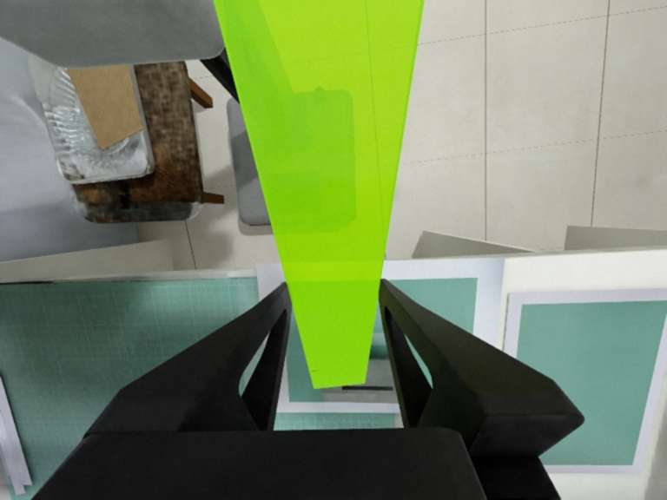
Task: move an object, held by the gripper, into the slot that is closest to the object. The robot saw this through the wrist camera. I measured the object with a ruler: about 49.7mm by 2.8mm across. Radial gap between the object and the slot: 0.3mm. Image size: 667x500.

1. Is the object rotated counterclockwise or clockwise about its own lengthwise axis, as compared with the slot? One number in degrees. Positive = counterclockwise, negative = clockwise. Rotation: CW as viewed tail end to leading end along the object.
6.4
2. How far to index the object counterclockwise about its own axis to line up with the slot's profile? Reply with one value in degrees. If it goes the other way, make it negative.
-6.4
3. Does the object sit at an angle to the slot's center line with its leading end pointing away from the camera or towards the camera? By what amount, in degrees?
Towards, 0.9 deg
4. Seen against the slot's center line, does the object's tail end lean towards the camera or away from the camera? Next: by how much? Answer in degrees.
Away, 0.9 deg
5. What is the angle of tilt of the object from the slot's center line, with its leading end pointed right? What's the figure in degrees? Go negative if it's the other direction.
0.1
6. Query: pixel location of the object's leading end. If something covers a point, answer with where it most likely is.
(339, 384)
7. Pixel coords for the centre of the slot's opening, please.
(367, 388)
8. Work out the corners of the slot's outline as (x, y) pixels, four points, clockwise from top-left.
(341, 385), (392, 386), (393, 390), (341, 389)
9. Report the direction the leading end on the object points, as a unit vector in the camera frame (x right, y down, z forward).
[0.03, 0.77, 0.63]
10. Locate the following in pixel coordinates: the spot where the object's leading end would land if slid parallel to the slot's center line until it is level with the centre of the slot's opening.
(339, 387)
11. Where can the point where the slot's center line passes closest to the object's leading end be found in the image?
(367, 385)
